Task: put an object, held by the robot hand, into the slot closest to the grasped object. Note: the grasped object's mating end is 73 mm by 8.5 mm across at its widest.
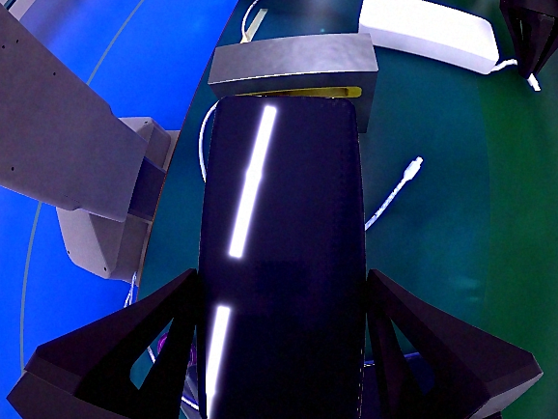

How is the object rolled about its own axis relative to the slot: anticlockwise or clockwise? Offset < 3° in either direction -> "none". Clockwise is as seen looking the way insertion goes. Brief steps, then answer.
Across its leading end, its midline runs from x=223, y=98 to x=348, y=101
Matched to the slot, that would run from x=226, y=104 to x=350, y=94
So it's rolled about 10° clockwise
Final answer: Clockwise
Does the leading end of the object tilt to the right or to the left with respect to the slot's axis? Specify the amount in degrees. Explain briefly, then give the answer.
Leading end at x=286, y=98
50 mm back along its center line: x=283, y=188
If it were straight, that would be at x=283, y=188
The difference has a component of 0.1 px to the right
At about 2.2 px/mm, that's 0.1 / 2.2 = 0.0 mm
Its tail end leans asin(0.0 / 50) = 0° that way
Final answer: 0°
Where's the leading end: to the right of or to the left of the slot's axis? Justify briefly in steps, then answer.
Leading end at x=286, y=98, slot at x=292, y=94
Gap along the axis ≈ 24.2 mm
Pushed straight in, it lands at x=286, y=65
Its miss has a component of 6.6 px to the left
Scale that way ≈ 1.62 px/mm
Offset = 6.6 / 1.62 = 4.1 mm
Final answer: Left
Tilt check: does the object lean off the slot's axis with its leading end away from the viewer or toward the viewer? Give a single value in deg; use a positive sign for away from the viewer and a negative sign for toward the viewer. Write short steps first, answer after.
Leading end at x=286, y=98
50 mm back along its center line: x=283, y=188
If it were straight, that would be at x=283, y=188
The difference has a component of 0.0 px toward the viewer
At about 0.65 px/mm, that's 0.0 / 0.65 = 0.0 mm
Its tail end leans asin(0.0 / 50) = 0° that way
Final answer: 0
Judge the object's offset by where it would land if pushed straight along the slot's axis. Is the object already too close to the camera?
Yes
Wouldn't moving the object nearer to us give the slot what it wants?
No
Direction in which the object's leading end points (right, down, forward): [0.02, -0.95, 0.30]
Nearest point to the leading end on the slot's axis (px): x=292, y=125
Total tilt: 0°
